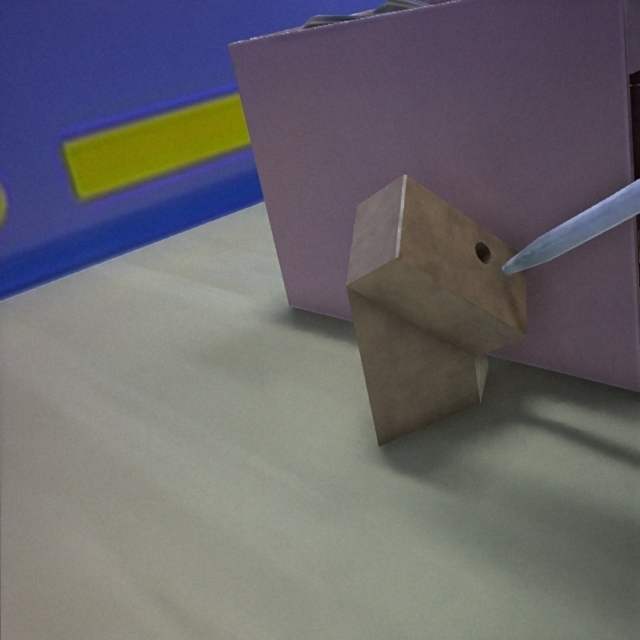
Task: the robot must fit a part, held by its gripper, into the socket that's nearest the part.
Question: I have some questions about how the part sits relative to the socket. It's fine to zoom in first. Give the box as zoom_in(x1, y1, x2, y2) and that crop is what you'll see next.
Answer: zoom_in(420, 150, 620, 350)
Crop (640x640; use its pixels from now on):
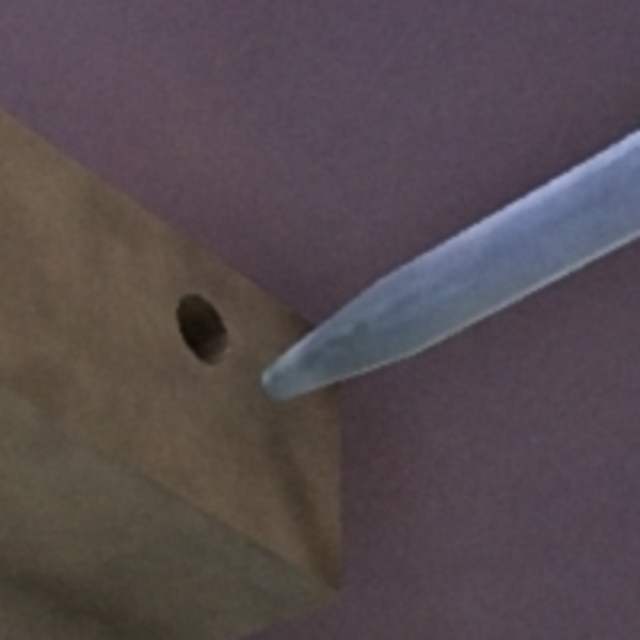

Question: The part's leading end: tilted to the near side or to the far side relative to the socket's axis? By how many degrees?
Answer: Far side, 12.4 degrees

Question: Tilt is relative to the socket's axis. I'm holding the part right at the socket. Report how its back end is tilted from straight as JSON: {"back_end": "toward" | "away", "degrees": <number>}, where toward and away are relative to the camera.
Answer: {"back_end": "toward", "degrees": 12.4}

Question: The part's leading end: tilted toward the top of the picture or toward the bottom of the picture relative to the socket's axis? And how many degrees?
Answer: Down, 3.5 degrees

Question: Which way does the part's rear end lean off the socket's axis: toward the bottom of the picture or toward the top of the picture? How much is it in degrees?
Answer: Up, 3.5 degrees

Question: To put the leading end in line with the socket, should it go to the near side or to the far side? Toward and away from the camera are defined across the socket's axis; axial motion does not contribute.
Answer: Near side

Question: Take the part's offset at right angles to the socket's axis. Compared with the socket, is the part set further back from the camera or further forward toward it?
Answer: Further back
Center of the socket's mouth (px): (203,329)
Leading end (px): (276,383)
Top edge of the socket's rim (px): (185,294)
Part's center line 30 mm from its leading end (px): (528,239)
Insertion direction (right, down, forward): [-0.62, 0.33, 0.72]
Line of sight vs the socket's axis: 57.0 degrees
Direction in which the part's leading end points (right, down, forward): [-0.43, 0.31, 0.85]
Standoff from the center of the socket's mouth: 2.9 mm
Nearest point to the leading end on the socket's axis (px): (228,316)
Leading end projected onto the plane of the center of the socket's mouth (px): (250,395)
